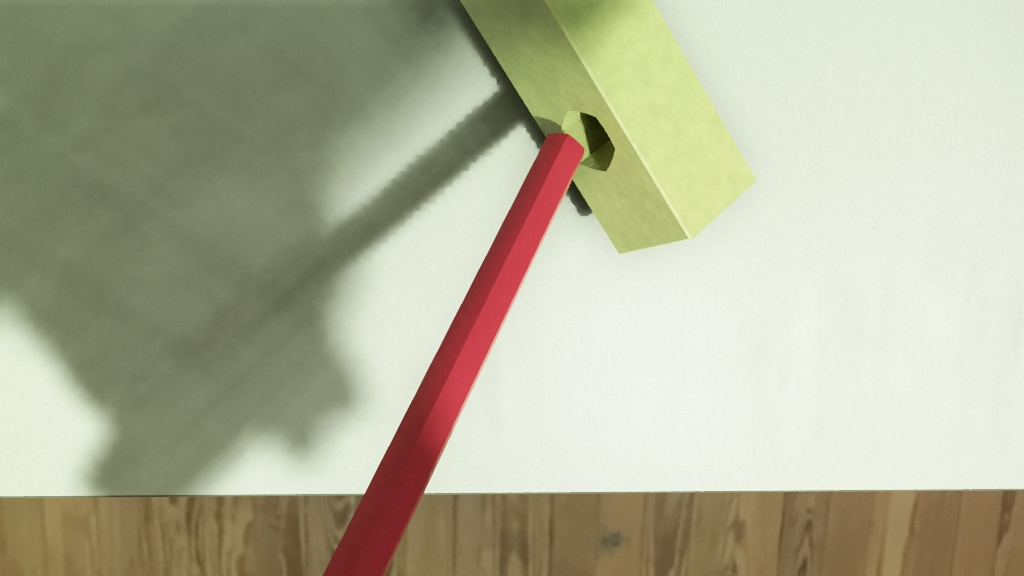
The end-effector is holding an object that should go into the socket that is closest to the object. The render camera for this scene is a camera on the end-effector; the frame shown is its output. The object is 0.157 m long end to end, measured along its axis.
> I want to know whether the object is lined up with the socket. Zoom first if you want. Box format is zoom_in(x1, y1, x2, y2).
zoom_in(440, 40, 680, 280)
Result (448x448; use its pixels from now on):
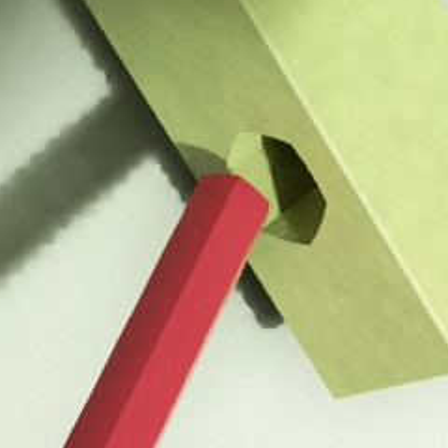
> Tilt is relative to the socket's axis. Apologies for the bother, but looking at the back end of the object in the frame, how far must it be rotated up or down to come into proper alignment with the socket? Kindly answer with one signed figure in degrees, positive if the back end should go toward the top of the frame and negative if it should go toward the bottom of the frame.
+21°
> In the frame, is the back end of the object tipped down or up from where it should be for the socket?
down
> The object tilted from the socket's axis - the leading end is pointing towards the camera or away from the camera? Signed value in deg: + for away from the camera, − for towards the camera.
8
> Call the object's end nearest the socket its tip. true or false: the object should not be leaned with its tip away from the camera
true
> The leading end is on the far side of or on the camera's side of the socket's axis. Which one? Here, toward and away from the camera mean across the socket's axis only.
Far side
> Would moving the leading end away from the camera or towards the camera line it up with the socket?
Towards
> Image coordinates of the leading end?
[232, 202]
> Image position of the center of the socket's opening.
[274, 188]
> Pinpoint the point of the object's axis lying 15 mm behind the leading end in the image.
[178, 310]
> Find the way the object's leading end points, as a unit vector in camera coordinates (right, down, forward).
[0.38, -0.79, 0.49]
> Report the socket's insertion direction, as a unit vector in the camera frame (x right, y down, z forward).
[0.70, -0.57, 0.44]
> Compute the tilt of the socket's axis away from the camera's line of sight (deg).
54
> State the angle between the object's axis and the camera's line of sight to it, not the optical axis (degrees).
51
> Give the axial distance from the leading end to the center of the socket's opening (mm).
3.1
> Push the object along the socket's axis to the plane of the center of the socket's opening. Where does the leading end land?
[252, 186]
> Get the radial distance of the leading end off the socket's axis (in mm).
3.3
